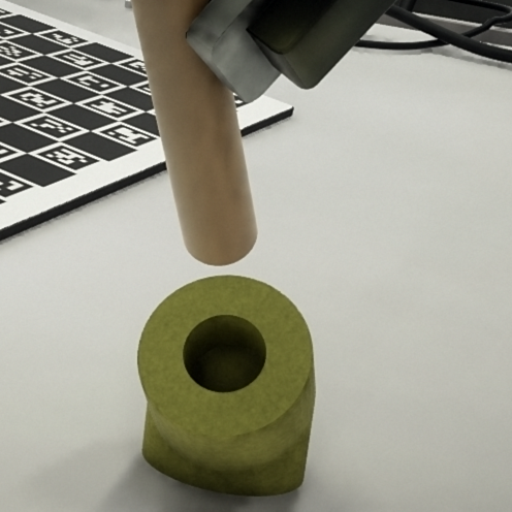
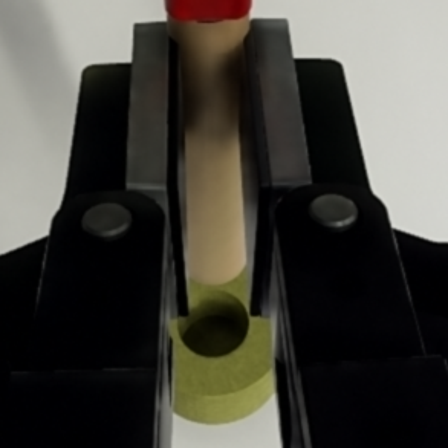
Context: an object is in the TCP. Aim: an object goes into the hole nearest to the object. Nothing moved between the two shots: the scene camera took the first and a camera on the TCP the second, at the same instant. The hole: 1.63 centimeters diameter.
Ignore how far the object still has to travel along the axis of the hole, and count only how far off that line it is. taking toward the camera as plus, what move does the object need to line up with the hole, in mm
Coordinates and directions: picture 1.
+3.0 mm
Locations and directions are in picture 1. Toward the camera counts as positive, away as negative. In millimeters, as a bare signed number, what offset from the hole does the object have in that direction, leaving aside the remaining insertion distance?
-3.0
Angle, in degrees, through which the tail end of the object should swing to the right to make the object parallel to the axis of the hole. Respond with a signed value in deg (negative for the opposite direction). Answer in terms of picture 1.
1
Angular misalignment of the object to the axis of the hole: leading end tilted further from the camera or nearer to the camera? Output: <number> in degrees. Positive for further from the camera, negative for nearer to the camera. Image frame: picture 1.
0
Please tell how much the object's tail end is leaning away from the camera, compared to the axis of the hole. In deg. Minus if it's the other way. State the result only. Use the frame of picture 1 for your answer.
0
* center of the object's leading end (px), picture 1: (220, 232)
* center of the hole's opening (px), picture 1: (224, 353)
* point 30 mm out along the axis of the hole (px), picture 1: (211, 285)
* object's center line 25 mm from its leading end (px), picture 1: (204, 156)
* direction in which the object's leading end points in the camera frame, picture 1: [0.13, 0.54, 0.83]
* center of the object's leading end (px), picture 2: (213, 253)
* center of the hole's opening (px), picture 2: (213, 323)
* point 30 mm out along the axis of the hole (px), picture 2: (209, 264)
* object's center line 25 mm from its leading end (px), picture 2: (211, 186)
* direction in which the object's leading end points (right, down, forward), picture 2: [-0.03, 0.57, 0.82]
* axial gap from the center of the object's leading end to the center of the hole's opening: 43.2 mm
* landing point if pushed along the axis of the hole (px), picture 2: (217, 340)
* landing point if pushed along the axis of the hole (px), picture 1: (237, 336)
